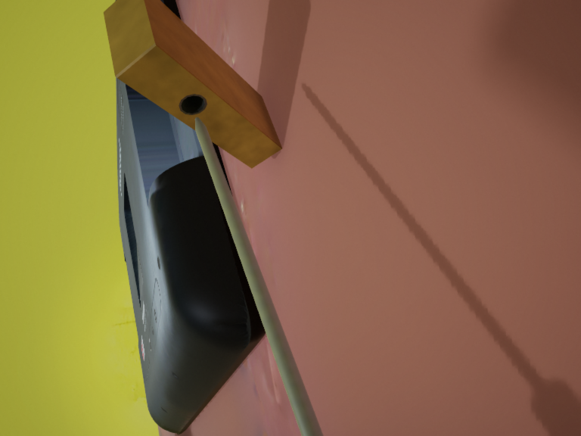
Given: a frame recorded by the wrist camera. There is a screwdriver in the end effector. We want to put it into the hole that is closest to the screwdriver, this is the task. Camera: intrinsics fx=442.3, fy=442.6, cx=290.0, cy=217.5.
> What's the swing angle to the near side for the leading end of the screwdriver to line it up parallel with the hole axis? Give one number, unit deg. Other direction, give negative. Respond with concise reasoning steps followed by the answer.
If it were straight, the screwdriver would be seen about 47° from end-on
It's seen about 34° from end-on
Its back end leans 47 - 34 = 13° to the near side, so its leading end points to the far side
Answer: 13
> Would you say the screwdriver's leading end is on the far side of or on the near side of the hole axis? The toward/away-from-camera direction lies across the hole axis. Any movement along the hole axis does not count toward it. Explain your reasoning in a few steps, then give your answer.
Leading end at (197, 118), hole at (193, 104)
Gap along the axis ≈ 9.1 mm
Pushed straight in, it lands at (192, 101)
Its miss has a component of 3.4 px to the near side
Scale that way ≈ 1.93 px/mm
Offset = 3.4 / 1.93 = 1.8 mm
Answer: near side
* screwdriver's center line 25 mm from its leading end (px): (211, 159)
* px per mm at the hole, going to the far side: 1.9
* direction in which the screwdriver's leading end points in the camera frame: [-0.33, -0.69, 0.64]
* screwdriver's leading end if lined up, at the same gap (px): (198, 122)
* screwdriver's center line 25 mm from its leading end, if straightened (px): (212, 171)
